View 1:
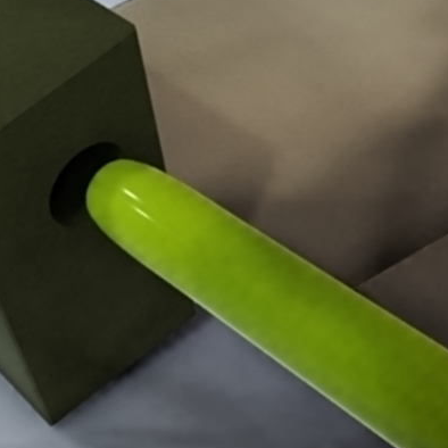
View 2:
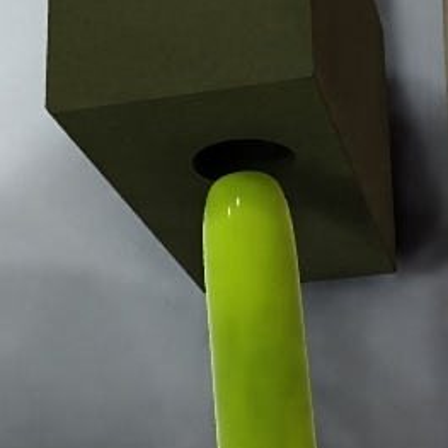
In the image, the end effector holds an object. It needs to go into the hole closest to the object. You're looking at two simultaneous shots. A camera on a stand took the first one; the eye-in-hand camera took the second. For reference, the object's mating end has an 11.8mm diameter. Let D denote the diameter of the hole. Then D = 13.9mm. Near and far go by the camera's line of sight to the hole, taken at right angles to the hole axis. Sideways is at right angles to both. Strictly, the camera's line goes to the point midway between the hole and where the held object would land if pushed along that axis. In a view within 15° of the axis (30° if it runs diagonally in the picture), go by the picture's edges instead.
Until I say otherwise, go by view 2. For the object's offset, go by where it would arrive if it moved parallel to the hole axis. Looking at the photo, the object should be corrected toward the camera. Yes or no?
No
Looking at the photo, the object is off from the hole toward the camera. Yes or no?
Yes
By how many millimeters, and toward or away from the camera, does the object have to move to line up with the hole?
2.9 mm away from the camera.
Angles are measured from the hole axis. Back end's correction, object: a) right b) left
b
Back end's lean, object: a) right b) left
a
